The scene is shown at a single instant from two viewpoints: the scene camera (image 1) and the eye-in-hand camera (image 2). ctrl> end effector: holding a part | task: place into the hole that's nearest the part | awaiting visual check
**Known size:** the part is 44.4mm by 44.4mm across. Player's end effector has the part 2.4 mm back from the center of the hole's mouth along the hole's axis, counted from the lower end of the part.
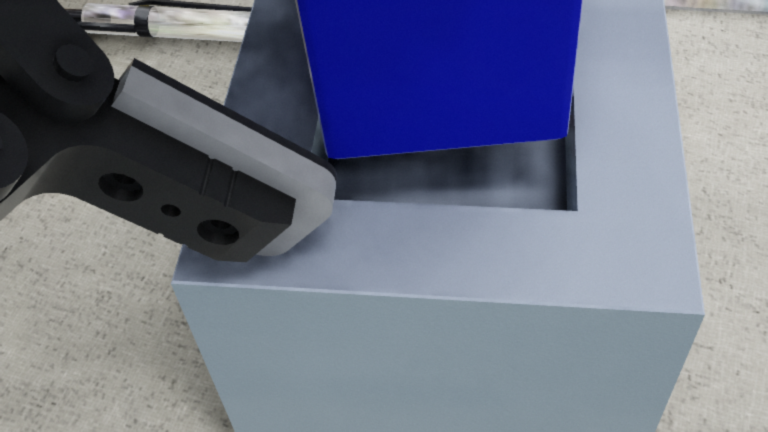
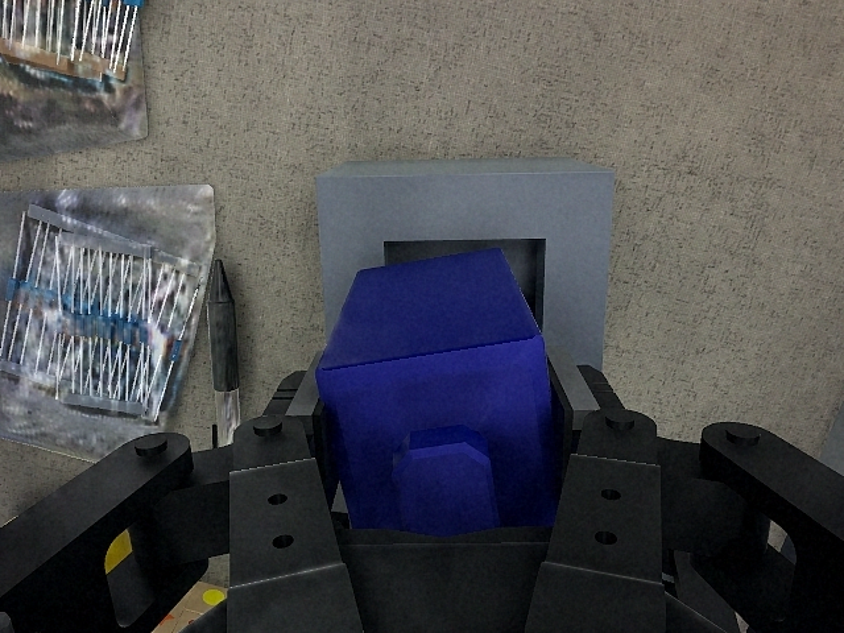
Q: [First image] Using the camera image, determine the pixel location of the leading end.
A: [437, 68]

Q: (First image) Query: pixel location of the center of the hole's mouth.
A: [445, 106]

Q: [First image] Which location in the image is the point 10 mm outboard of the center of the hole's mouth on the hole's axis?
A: [445, 68]

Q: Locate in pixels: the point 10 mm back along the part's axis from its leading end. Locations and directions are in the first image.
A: [435, 29]

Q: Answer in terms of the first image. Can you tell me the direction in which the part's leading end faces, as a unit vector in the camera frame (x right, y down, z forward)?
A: [0.08, 0.61, 0.79]

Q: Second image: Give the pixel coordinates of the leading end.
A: [440, 326]

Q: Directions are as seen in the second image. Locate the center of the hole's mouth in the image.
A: [464, 317]

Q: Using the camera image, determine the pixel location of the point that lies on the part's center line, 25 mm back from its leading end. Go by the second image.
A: [441, 356]

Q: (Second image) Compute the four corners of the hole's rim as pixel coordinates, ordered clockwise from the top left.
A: [382, 240], [546, 237], [541, 389], [388, 391]

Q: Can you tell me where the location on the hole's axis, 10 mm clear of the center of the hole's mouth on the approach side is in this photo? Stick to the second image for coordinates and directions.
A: [466, 326]

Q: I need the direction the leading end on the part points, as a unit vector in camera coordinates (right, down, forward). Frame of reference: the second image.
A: [0.01, -0.32, 0.95]

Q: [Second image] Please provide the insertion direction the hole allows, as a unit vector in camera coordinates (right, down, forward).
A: [0.01, -0.29, 0.96]

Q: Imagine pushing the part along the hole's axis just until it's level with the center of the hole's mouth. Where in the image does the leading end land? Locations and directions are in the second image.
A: [439, 324]

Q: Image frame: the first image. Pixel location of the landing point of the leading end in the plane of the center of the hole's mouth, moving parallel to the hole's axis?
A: [437, 77]

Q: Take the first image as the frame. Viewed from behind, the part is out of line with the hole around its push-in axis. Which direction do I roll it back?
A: Clockwise

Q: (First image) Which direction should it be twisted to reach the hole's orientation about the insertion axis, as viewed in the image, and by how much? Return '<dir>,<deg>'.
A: clockwise,8

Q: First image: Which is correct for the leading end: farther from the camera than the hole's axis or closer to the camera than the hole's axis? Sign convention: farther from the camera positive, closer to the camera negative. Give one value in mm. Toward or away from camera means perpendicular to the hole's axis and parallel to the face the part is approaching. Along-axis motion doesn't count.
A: 7.9

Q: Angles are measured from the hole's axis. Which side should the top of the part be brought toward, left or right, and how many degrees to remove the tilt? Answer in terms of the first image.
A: Right, 2°

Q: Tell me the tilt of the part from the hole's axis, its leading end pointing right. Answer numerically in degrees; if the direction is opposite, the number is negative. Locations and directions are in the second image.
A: 0

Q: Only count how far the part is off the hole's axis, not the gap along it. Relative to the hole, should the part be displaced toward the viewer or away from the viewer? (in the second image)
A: Toward the viewer

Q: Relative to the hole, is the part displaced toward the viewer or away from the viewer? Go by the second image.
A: Away from the viewer
